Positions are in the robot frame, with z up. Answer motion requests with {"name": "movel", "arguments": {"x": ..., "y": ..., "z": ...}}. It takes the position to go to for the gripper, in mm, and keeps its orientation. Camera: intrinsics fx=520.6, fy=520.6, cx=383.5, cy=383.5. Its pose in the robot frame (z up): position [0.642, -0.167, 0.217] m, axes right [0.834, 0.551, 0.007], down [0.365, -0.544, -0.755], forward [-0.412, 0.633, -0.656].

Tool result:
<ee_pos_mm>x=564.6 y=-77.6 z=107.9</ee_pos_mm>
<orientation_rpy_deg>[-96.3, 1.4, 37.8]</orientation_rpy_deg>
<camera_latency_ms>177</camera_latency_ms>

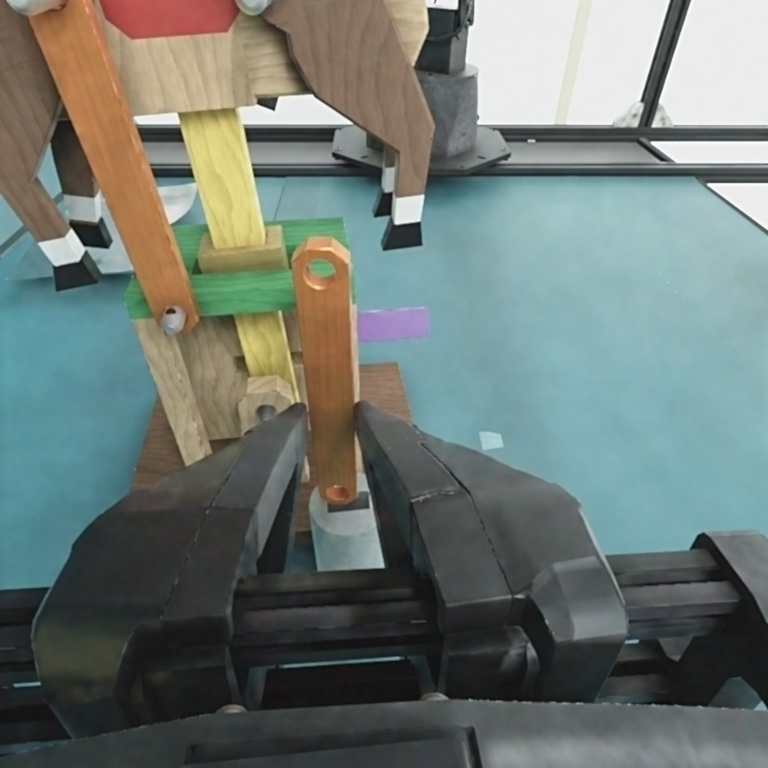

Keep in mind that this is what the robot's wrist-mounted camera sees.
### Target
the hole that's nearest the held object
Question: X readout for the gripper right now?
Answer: 564.6
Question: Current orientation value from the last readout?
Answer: [-96.3, 1.4, 37.8]
